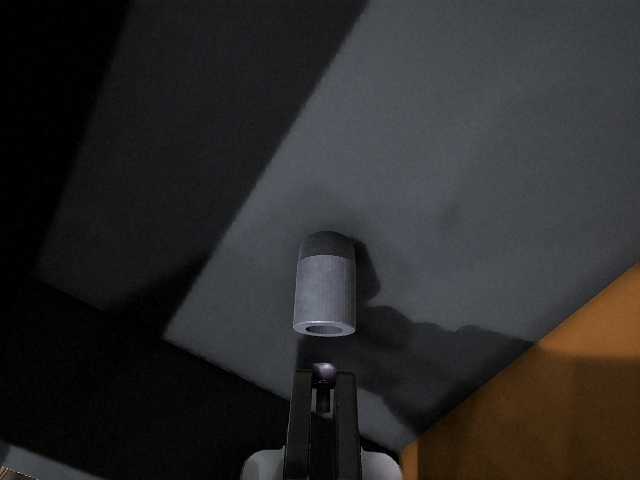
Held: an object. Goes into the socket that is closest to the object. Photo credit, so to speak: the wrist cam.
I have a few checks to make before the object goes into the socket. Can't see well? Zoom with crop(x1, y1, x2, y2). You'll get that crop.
crop(230, 270, 380, 420)
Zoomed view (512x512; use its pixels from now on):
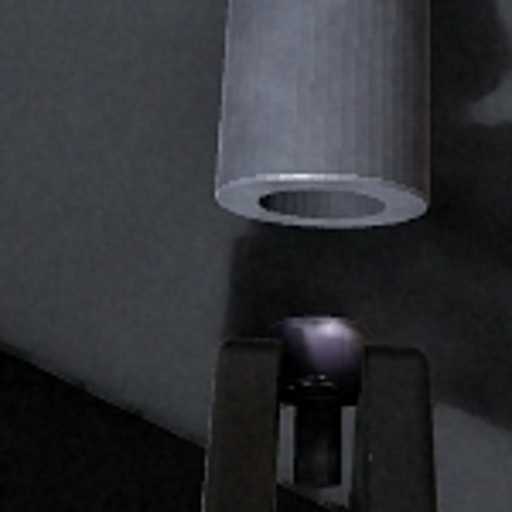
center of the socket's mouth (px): [321, 204]
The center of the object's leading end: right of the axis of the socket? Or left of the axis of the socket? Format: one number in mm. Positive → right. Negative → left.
0
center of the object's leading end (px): [319, 324]
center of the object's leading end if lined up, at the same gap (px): [317, 320]
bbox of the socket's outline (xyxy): [257, 189, 386, 218]
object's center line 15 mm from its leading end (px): [317, 474]
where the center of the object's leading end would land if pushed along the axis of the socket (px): [323, 209]
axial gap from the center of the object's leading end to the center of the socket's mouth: 12 mm
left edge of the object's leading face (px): [265, 323]
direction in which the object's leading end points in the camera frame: [0.02, -0.88, 0.48]
